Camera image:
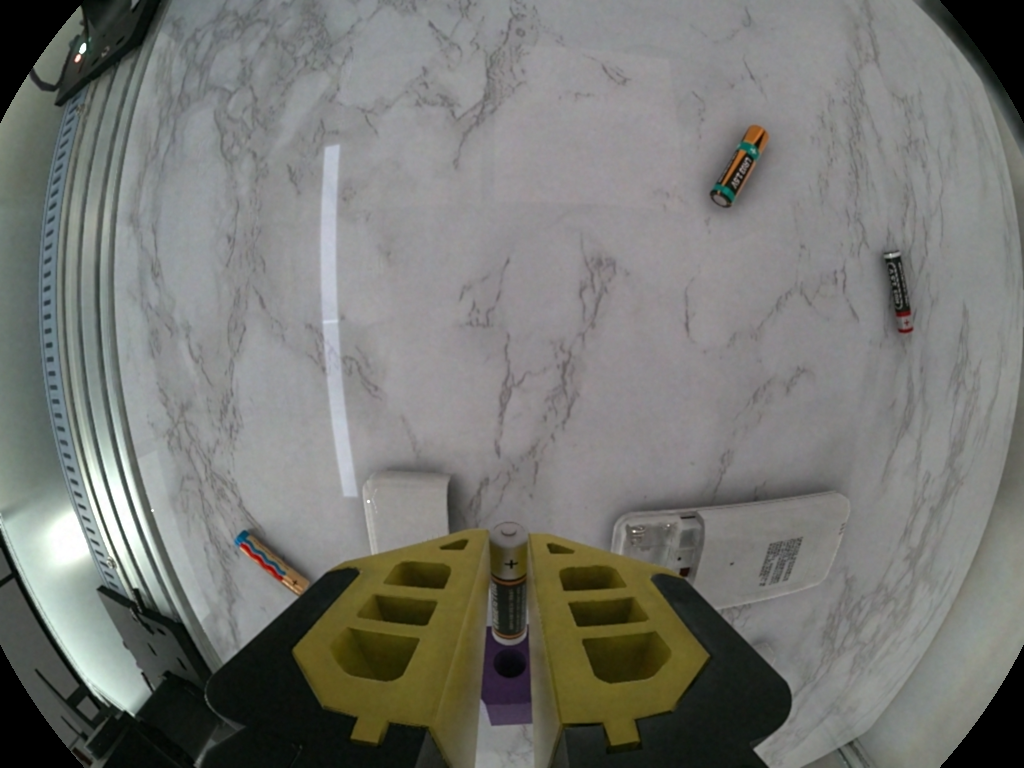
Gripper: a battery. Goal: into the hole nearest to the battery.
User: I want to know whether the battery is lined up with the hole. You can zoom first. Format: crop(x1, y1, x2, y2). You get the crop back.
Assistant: crop(410, 540, 590, 720)
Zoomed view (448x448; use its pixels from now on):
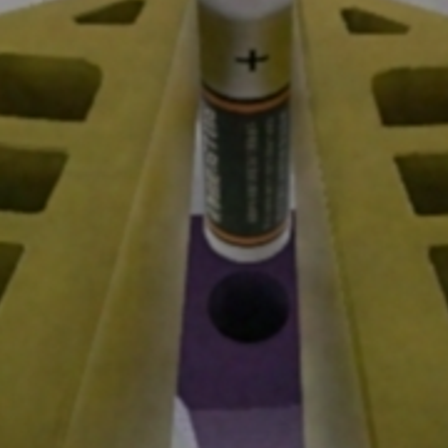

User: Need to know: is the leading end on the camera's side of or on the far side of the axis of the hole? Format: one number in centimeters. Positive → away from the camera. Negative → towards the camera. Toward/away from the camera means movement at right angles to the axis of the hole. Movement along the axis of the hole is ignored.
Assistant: 0.3

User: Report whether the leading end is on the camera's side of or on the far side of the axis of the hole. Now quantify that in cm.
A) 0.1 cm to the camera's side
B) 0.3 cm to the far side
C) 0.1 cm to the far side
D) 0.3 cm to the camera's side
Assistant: B

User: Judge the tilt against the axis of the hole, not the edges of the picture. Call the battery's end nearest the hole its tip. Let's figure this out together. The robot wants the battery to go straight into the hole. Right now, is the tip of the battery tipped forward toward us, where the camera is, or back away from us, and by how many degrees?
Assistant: Forward toward us, 11 degrees.

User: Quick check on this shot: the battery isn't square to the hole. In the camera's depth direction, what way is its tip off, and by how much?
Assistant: Toward the camera, 11°

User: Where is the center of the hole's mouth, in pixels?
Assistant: (248, 306)

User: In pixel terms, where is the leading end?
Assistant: (247, 230)

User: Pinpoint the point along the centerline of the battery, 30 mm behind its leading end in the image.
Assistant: (246, 75)

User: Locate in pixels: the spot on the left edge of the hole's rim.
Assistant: (206, 306)

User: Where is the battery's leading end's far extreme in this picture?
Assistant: (247, 198)

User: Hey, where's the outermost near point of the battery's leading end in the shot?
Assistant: (247, 264)

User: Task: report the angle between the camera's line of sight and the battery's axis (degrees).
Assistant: 33°

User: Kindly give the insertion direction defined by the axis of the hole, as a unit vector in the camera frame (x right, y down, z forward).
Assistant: [0.00, 0.85, 0.52]

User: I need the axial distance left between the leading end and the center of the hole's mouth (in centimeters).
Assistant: 2.1 cm

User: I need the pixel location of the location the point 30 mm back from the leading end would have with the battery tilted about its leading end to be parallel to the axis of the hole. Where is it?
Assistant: (247, 119)
